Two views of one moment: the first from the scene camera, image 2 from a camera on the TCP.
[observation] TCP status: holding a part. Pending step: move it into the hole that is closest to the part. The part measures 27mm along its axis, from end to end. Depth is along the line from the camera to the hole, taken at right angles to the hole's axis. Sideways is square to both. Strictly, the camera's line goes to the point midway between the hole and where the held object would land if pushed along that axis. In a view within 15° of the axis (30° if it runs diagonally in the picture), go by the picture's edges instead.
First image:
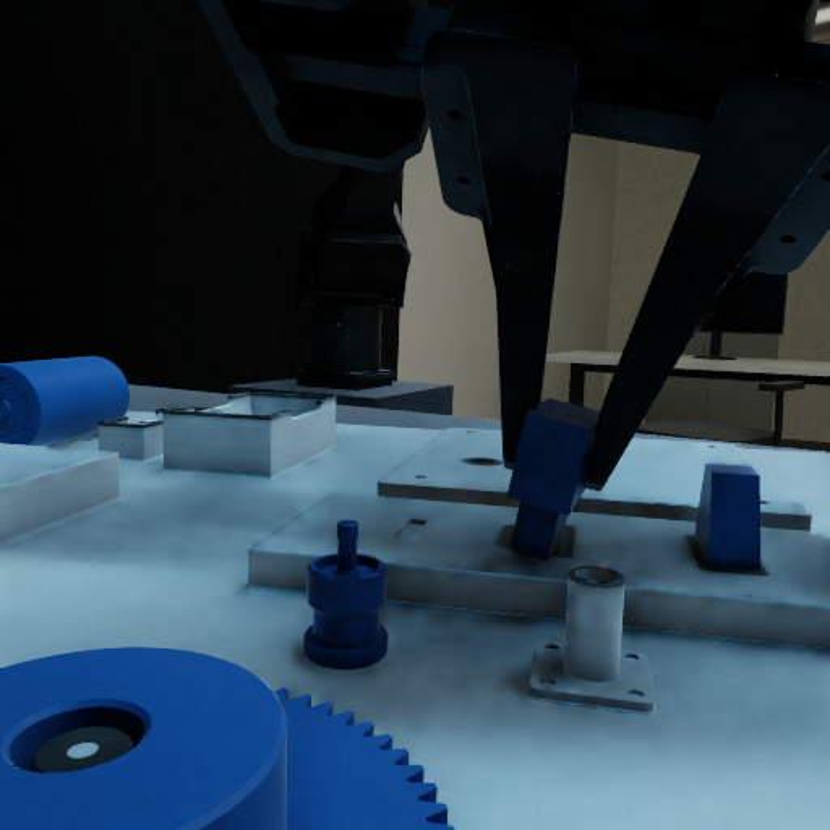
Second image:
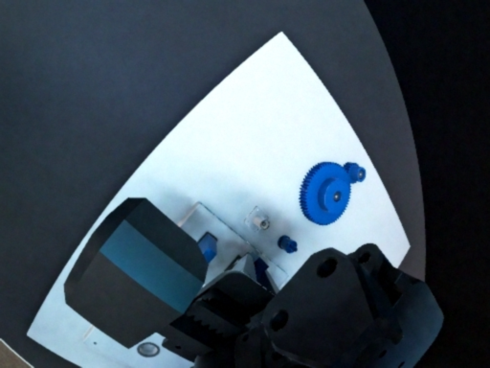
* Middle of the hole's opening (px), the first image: (536, 537)
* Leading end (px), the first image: (536, 542)
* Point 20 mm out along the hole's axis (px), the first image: (541, 443)
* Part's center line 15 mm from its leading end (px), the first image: (553, 470)
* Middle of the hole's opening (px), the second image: (235, 269)
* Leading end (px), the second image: (243, 261)
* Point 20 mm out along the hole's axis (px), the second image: (244, 280)
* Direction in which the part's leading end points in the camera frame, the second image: [-0.30, 0.01, 0.95]
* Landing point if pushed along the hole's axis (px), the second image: (242, 260)
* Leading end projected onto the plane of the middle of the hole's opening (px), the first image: (535, 552)
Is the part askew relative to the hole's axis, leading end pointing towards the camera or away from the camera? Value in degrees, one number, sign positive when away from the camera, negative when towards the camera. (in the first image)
4
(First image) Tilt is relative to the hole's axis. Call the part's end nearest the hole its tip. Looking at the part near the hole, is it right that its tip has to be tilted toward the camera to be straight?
Yes
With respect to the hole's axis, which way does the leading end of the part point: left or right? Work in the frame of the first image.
Left
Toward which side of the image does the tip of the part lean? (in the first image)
Left
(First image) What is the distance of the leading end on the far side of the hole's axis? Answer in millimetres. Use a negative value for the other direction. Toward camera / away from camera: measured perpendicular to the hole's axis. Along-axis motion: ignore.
-10
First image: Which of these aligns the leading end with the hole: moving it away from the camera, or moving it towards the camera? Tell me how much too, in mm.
10 mm away
